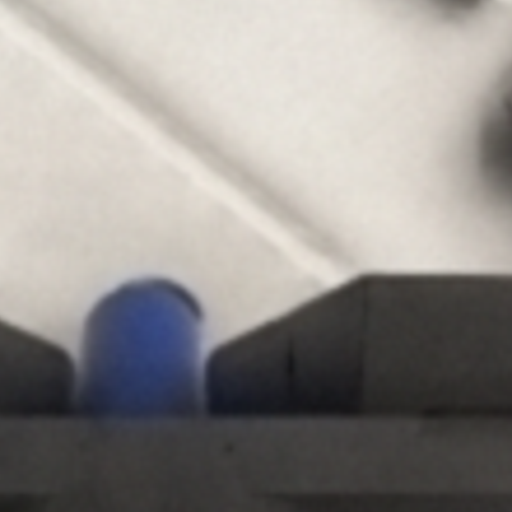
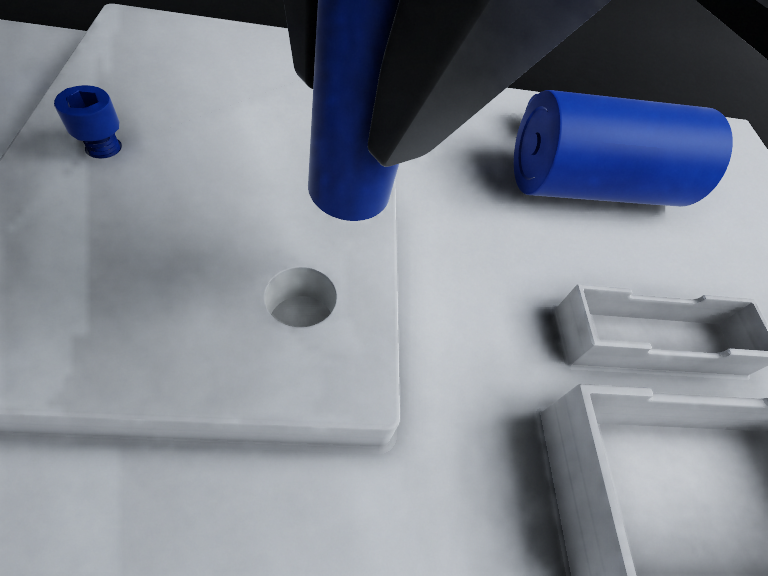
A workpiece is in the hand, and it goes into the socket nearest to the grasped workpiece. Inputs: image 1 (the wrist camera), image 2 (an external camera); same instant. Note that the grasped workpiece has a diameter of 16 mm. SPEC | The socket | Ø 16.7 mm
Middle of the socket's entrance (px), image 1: (150, 328)
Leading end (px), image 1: (141, 340)
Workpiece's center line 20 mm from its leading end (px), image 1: (139, 407)
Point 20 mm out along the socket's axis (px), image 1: (142, 383)
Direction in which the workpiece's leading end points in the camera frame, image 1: [-0.04, -0.43, 0.90]
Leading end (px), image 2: (349, 190)
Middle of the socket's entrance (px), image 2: (301, 295)
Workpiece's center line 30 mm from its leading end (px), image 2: (373, 44)
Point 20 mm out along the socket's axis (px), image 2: (300, 243)
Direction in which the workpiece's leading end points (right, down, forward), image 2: [-0.18, 0.50, 0.85]
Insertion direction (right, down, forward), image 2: [-0.14, 0.55, 0.83]
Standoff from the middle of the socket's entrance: 29.9 mm
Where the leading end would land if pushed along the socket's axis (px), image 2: (339, 276)
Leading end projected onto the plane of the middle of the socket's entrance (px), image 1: (154, 262)
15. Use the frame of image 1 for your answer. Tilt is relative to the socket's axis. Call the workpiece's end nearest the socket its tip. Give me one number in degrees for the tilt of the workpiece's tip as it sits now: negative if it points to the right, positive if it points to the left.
+3°
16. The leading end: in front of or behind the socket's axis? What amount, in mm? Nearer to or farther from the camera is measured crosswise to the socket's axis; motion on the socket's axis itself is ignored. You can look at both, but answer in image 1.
In front, 11.0 mm
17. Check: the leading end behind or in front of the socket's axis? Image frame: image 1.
In front
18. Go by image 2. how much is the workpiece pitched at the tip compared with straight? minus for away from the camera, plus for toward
-3°
